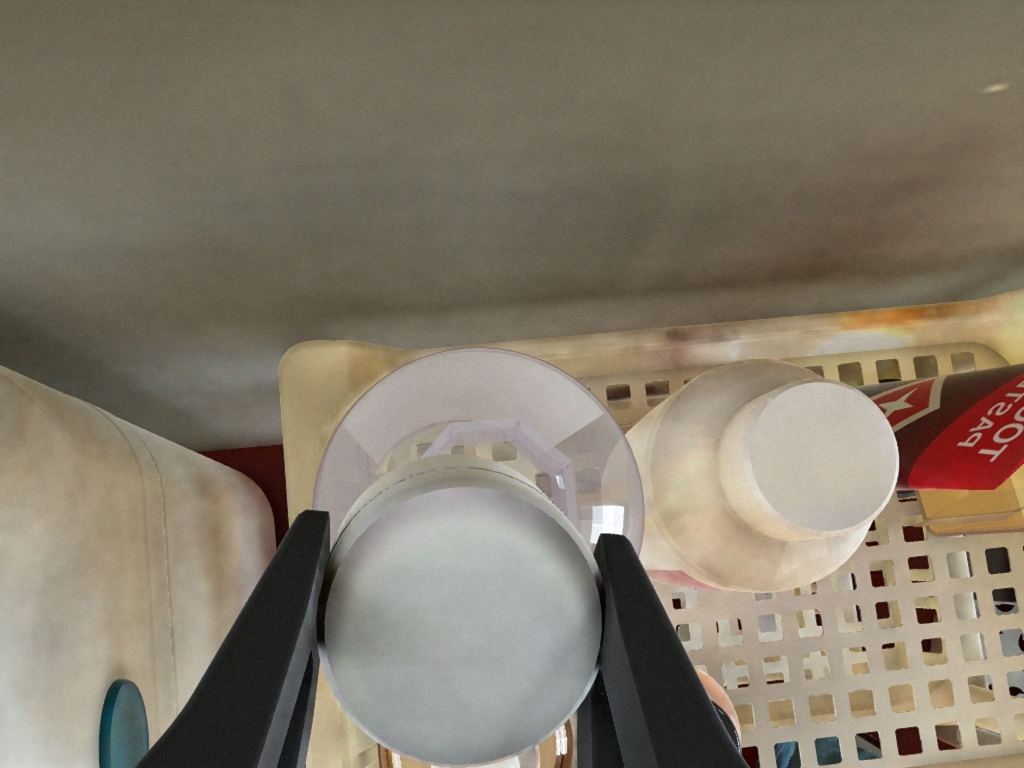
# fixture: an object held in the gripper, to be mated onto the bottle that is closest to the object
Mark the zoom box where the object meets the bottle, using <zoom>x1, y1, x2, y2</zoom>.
<zoom>260, 280, 740, 760</zoom>
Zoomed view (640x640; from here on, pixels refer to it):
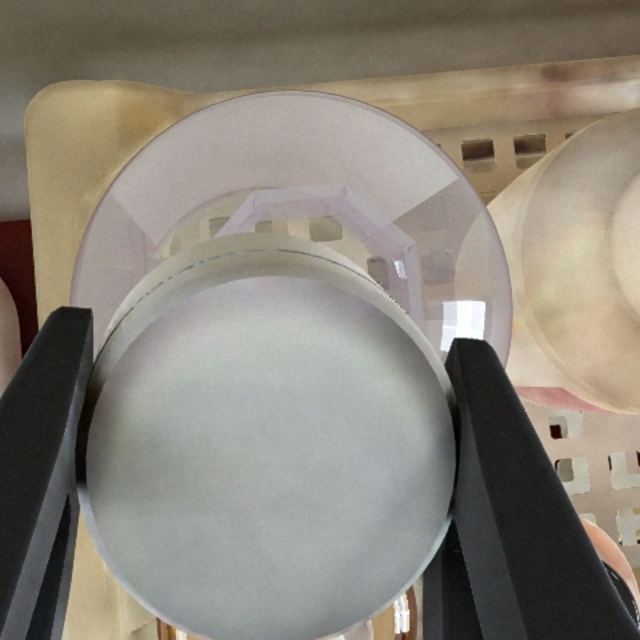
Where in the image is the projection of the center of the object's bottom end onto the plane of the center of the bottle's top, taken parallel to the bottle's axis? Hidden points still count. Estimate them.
(256, 395)
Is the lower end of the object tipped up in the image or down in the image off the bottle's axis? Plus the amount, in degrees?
10° up
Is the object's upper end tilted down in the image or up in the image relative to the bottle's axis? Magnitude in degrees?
10° down
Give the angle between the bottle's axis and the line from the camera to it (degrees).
4
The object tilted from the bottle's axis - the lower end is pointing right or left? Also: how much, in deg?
2° left
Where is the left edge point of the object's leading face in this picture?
(90, 398)
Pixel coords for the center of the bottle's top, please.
(310, 298)
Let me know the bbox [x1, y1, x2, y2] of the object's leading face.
[90, 232, 421, 562]
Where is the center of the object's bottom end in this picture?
(257, 397)
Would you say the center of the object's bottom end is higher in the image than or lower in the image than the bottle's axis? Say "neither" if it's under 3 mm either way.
lower
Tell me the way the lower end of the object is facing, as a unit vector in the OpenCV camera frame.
[-0.10, 0.00, 1.00]
